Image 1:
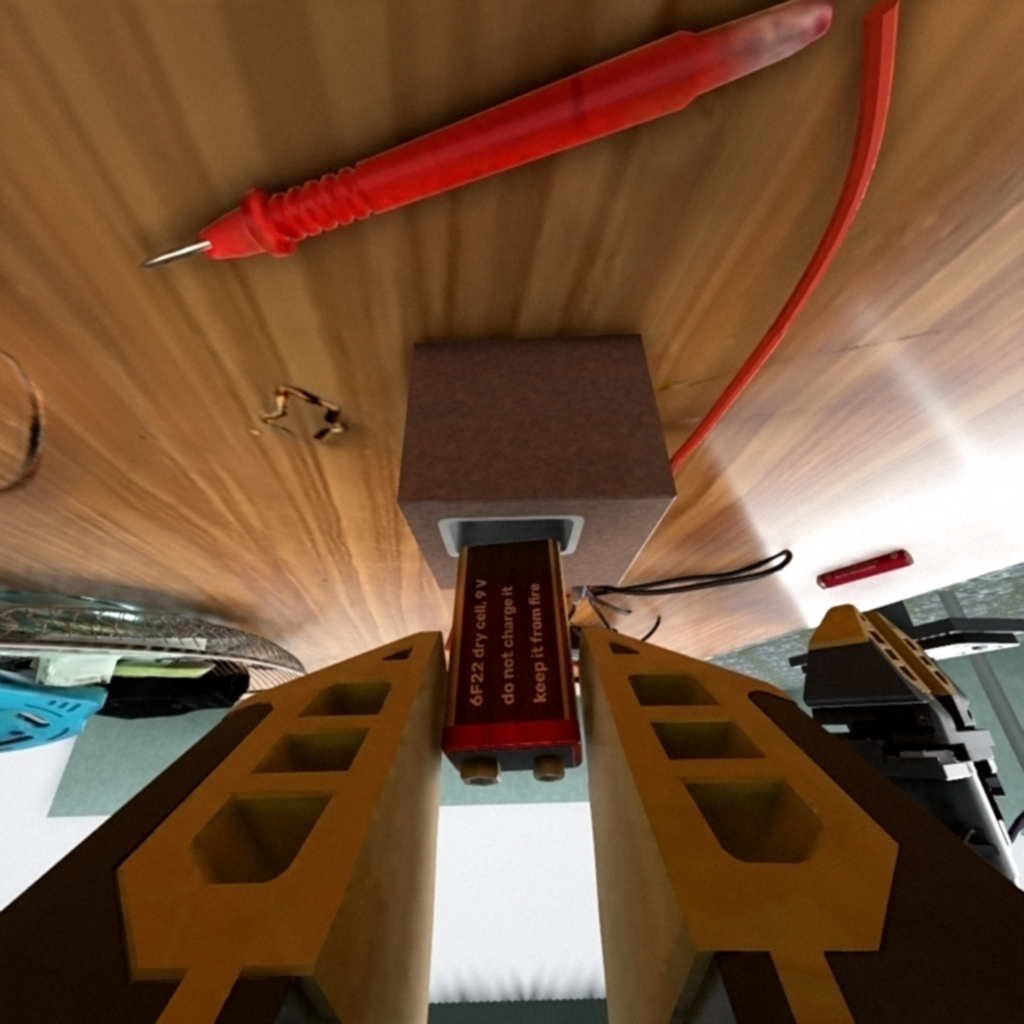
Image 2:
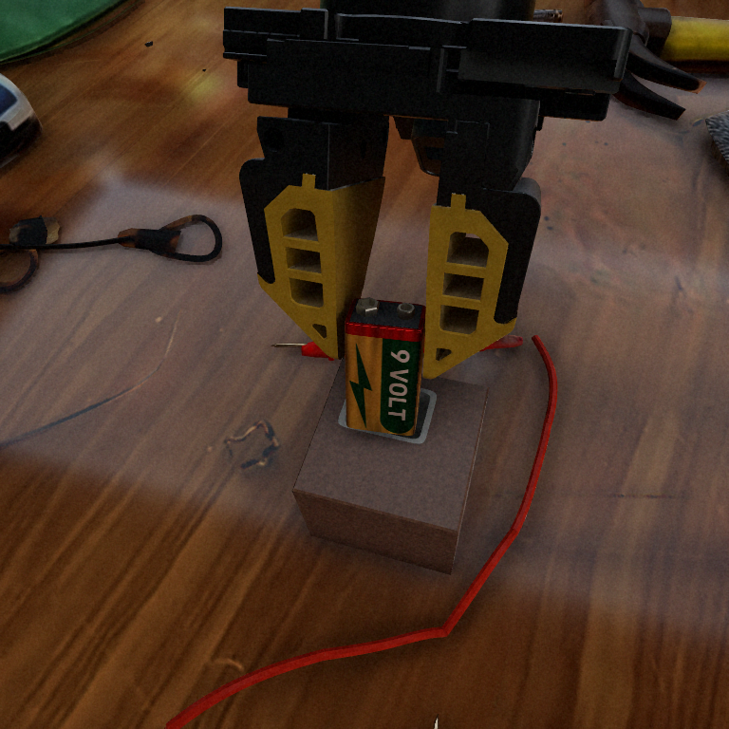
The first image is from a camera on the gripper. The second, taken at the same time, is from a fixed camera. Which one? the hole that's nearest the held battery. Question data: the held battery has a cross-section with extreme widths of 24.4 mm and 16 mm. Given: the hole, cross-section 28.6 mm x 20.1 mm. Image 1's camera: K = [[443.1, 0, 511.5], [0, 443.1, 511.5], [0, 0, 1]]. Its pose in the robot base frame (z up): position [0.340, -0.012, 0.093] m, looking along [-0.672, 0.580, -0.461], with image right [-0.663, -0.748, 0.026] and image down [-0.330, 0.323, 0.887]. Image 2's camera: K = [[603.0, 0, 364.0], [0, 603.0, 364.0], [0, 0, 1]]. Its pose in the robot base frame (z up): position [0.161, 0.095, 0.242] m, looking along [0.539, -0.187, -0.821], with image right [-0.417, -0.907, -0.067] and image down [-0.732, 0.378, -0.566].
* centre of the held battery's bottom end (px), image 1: (511, 560)
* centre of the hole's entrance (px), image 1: (511, 538)
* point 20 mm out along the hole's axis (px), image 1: (513, 621)
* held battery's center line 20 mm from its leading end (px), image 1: (512, 632)
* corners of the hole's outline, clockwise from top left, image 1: (446, 521), (575, 518), (566, 552), (457, 555)
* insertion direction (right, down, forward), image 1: [-0.03, -0.89, 0.46]
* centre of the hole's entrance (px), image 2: (387, 408)
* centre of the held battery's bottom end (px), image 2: (382, 418)
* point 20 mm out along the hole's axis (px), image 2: (385, 378)
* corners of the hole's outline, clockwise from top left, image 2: (358, 378), (431, 393), (419, 440), (342, 423)
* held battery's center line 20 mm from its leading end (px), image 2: (384, 375)
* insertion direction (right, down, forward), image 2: [0.07, 0.57, 0.82]
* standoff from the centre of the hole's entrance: 3 mm
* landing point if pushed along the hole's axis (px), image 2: (383, 422)
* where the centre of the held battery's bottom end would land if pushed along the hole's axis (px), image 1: (511, 548)
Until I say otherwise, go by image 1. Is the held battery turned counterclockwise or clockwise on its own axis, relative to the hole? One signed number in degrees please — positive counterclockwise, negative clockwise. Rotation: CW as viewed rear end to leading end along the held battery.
6.8
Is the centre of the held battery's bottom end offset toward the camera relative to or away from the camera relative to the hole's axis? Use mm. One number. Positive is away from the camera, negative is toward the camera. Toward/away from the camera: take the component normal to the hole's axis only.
6
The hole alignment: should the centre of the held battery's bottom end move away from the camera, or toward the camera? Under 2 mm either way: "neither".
toward
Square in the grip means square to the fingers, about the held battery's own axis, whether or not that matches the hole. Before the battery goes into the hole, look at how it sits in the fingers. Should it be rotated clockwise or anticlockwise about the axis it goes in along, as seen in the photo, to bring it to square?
It should be rotated clockwise.
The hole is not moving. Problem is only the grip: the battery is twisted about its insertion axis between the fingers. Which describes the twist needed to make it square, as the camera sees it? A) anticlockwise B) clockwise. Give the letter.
B
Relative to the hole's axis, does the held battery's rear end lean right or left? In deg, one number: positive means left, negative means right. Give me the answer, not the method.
0.6
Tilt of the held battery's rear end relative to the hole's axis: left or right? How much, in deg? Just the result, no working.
left, 0.6°
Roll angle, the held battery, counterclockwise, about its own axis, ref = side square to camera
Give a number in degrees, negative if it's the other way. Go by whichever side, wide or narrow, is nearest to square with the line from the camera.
7.0
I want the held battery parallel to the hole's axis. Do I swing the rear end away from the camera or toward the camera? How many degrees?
away, 16.8°
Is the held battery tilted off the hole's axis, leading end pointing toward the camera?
no
